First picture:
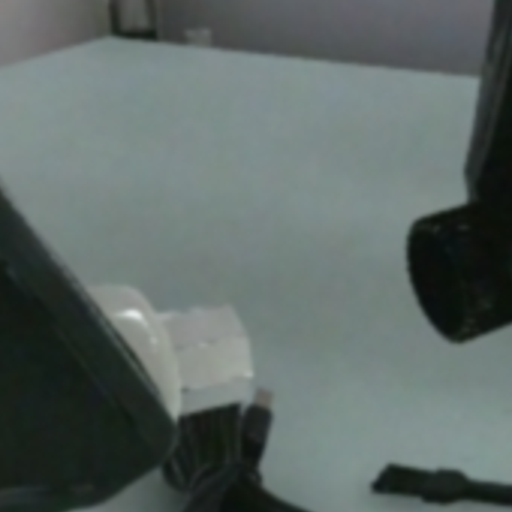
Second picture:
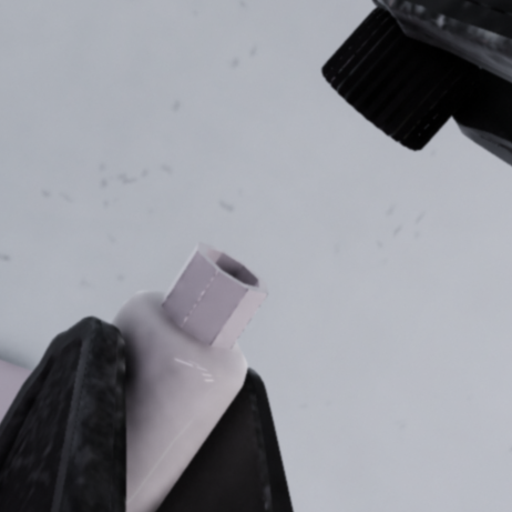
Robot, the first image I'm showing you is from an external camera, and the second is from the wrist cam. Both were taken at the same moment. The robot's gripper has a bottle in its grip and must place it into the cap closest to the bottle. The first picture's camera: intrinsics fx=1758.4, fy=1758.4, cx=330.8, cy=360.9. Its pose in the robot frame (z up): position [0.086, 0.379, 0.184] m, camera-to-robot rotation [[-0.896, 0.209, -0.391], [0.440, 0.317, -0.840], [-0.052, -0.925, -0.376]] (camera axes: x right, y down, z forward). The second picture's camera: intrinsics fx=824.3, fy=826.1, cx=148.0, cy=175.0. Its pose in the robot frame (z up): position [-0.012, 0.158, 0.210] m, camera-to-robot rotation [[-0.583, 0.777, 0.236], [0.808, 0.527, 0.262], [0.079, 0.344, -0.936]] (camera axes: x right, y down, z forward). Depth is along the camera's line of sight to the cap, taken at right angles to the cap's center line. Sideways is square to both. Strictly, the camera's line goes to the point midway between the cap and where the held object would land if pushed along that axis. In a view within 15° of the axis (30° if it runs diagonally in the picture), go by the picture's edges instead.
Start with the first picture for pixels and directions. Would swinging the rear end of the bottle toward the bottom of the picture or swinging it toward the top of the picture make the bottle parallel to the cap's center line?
Down

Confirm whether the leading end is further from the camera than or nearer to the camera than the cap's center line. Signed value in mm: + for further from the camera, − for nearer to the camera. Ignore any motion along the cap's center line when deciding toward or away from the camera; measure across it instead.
0

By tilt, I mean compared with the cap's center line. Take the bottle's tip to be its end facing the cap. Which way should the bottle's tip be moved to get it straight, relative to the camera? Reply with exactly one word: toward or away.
toward

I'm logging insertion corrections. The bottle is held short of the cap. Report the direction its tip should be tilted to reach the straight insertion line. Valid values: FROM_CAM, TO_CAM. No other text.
TO_CAM

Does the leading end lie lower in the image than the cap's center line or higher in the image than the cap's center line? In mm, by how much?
0 mm
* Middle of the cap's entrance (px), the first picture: (436, 282)
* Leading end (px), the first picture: (228, 351)
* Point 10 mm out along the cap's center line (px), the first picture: (363, 307)
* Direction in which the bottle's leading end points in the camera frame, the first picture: [0.86, -0.19, 0.47]
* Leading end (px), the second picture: (232, 267)
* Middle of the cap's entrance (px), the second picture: (368, 110)
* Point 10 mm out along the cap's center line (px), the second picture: (316, 169)
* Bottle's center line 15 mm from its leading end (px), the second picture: (175, 354)
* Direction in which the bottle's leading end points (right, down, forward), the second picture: [0.51, -0.83, -0.21]
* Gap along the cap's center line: 28 mm
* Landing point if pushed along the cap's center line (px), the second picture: (371, 112)
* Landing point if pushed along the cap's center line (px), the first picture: (436, 279)

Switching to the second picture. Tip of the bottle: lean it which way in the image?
Right

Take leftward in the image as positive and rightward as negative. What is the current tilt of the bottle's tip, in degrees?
8°

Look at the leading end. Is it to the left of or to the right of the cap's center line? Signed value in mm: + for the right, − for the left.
0
